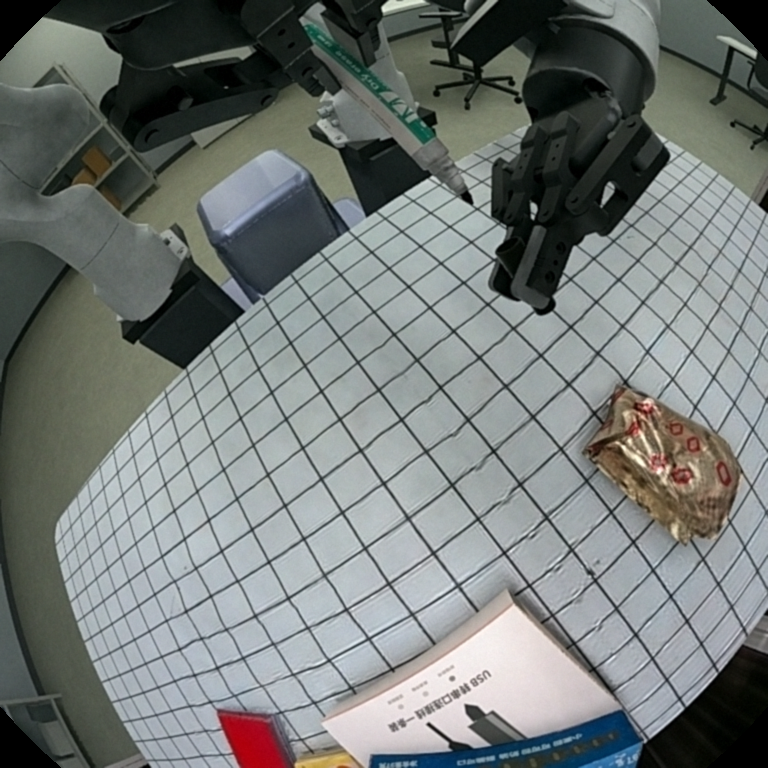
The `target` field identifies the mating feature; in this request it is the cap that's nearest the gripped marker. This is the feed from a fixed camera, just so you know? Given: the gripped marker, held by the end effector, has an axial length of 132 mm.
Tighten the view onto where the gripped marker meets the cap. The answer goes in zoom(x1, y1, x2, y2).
zoom(420, 140, 580, 300)
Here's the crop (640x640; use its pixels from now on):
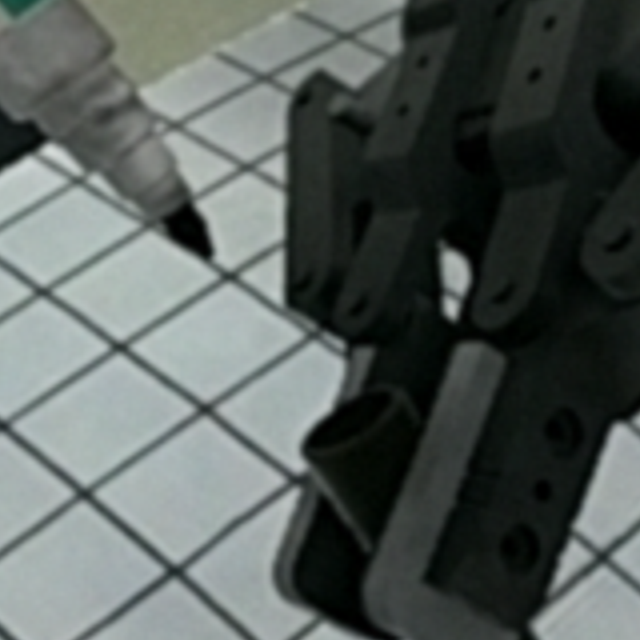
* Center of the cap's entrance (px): (349, 420)
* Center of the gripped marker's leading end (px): (211, 257)
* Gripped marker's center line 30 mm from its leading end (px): (53, 68)
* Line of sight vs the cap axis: 70.5°
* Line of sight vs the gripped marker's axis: 80.8°
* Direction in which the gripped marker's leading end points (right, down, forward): [0.66, 0.65, 0.38]
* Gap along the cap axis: 27 mm
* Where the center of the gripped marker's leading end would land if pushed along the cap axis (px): (331, 425)
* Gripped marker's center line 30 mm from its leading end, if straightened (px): (58, 64)
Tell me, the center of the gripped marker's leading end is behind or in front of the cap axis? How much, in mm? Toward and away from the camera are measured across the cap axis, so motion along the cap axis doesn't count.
Behind, 2 mm
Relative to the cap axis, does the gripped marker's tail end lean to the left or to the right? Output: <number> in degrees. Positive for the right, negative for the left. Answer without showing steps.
-1.4
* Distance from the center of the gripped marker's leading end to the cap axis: 3 mm
